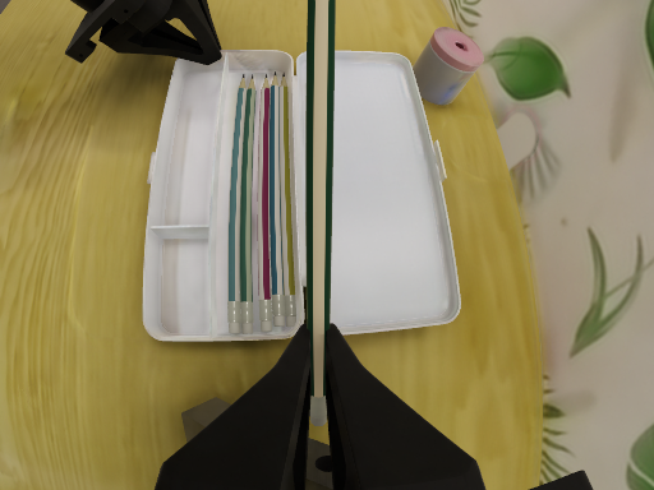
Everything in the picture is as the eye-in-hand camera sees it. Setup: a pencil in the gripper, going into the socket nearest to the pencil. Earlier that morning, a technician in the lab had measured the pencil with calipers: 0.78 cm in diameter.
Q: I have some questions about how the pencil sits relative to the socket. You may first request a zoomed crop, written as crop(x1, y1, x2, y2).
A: crop(240, 320, 410, 490)
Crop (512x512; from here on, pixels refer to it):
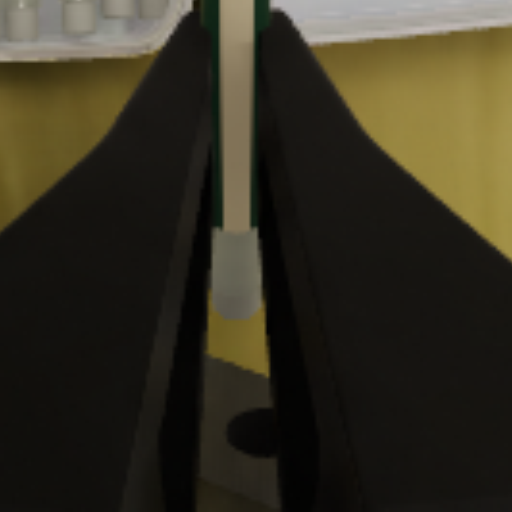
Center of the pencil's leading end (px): (236, 304)
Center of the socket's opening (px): (265, 432)
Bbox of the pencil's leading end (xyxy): [211, 287, 260, 323]
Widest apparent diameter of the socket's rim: 82 px
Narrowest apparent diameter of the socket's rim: 49 px
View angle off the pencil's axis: 40 degrees
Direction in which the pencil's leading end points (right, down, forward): [-0.01, 0.94, 0.34]
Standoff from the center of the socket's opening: 11.8 mm
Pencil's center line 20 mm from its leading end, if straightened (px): (235, 177)
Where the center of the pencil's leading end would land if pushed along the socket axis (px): (236, 371)

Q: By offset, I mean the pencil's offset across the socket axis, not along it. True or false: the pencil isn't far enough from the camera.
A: False

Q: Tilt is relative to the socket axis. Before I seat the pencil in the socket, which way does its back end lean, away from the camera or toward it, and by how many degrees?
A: Toward the camera, by 16 degrees.
